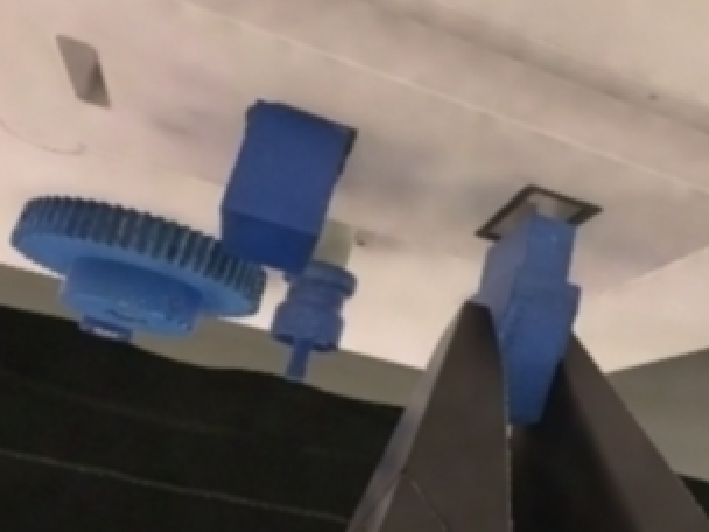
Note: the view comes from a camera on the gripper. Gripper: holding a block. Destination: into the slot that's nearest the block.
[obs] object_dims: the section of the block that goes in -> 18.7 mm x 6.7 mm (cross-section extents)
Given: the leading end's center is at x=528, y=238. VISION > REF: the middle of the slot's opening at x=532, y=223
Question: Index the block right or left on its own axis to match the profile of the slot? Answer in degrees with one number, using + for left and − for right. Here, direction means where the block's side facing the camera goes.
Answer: 0.0

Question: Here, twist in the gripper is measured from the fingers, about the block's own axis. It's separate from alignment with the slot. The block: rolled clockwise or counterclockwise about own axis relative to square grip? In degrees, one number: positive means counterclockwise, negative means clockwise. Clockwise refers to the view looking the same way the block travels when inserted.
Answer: 0.3

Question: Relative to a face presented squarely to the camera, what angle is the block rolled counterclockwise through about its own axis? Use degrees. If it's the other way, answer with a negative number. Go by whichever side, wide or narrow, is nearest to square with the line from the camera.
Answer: -19.9

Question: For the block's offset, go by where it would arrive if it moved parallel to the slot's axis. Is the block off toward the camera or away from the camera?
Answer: toward the camera

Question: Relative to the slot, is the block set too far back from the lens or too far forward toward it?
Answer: Too far forward toward the lens, 4.2 mm.

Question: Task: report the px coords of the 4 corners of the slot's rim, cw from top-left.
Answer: x=484, y=235, x=534, y=191, x=588, y=209, x=530, y=249

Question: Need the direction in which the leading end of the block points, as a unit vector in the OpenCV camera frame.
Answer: [0.19, -0.92, 0.33]

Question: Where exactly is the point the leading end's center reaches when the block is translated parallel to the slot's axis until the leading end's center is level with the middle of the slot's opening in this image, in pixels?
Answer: x=533, y=211
